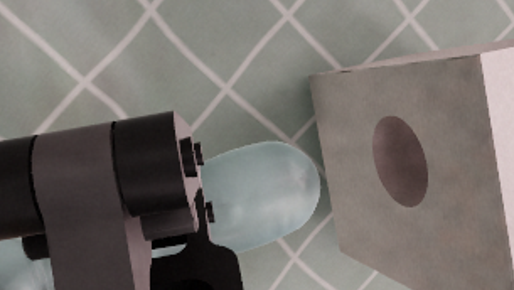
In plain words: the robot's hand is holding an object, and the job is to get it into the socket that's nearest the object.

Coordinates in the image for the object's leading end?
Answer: (313, 173)
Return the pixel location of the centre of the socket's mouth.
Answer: (398, 161)
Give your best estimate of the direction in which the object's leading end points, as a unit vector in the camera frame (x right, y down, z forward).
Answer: [0.92, -0.28, 0.29]
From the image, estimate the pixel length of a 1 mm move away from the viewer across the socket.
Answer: 1.6
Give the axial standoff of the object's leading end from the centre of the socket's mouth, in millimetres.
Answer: 31.1
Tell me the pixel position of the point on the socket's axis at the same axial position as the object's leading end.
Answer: (317, 182)
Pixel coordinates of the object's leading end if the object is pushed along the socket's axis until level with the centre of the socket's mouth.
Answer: (394, 152)
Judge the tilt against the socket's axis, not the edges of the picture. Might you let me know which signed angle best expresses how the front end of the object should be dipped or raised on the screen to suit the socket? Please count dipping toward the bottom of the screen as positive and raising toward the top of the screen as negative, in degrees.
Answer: +5°
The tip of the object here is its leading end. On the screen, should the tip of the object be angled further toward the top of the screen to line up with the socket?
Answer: No
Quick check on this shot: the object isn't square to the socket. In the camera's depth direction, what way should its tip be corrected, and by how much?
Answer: Toward the camera, 3°
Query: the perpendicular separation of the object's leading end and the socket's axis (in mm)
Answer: 3.1
